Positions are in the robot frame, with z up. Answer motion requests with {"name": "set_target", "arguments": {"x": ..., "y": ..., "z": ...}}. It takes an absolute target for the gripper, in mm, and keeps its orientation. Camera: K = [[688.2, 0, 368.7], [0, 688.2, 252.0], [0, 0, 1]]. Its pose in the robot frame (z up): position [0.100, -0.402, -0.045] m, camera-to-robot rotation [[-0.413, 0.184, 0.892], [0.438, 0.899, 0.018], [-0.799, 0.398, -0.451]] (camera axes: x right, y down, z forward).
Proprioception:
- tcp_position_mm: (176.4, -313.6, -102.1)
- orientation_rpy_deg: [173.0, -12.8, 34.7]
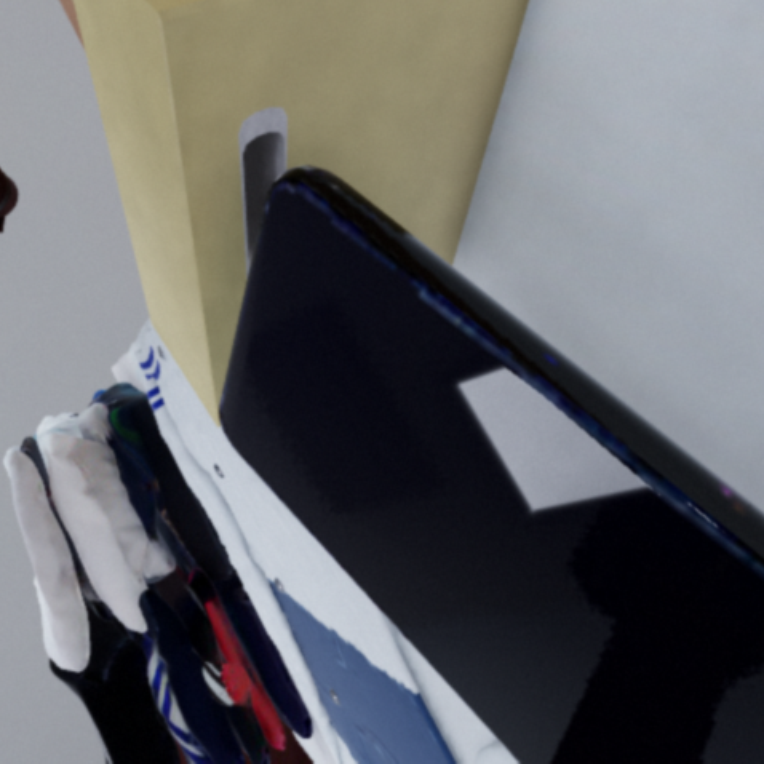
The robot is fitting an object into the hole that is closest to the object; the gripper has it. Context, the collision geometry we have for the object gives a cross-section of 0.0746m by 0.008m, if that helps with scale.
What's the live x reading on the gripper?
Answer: 176.4 mm
